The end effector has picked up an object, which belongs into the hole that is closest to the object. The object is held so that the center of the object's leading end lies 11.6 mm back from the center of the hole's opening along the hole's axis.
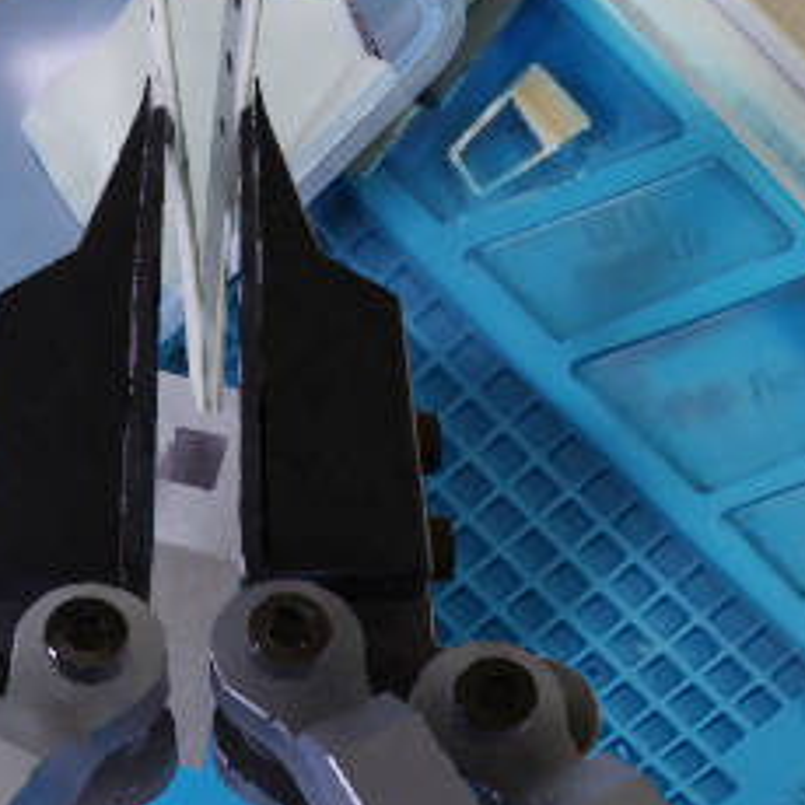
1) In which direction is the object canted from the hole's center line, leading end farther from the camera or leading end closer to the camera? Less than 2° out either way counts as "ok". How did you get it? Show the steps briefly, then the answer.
If it were straight, the object would be seen about 51° from end-on
It's seen about 41° from end-on
Its rear end leans 51 - 41 = 10° closer to the camera, so its leading end points farther from the camera
Answer: Farther

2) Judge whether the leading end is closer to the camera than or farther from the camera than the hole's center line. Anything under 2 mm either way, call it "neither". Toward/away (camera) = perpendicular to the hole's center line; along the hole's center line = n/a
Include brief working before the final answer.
Leading end at [205, 390], hole at [194, 457]
Gap along the axis ≈ 11.6 mm
Pushed straight in, it lands at [195, 457]
Its miss has a component of 0.5 px farther from the camera
Scale that way ≈ 5.06 px/mm
Offset = 0.5 / 5.06 = 0.1 mm
Answer: neither

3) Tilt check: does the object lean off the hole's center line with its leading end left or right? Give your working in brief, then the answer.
Leading end at [205, 390]
50 mm back along its center line: [202, 67]
If it were straight, that would be at [259, 31]
The difference has a component of 49.9 px left
At about 9.59 px/mm, that's 49.9 / 9.59 = 5.2 mm
Its rear end leans asin(5.2 / 50) = 6° that way, so its leading end points right
Answer: Right

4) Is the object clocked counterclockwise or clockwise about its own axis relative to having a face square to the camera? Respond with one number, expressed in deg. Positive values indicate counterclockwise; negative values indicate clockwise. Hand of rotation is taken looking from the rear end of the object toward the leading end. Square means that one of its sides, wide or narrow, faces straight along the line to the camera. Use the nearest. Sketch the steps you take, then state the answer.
Across its leading end, its midline runs from [194, 392] to [217, 389]
Square to the camera, that would run from [193, 390] to [217, 390]
So it's rolled about 10° counterclockwise
Answer: +10

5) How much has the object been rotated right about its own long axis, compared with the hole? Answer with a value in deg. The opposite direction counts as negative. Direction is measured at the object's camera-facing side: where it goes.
+24

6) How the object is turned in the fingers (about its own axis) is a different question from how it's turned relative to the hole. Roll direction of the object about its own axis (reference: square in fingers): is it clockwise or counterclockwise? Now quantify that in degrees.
12° counterclockwise

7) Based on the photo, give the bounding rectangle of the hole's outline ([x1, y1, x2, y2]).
[155, 425, 230, 491]

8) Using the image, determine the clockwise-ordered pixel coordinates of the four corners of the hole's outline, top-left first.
[175, 425], [230, 437], [213, 491], [155, 478]
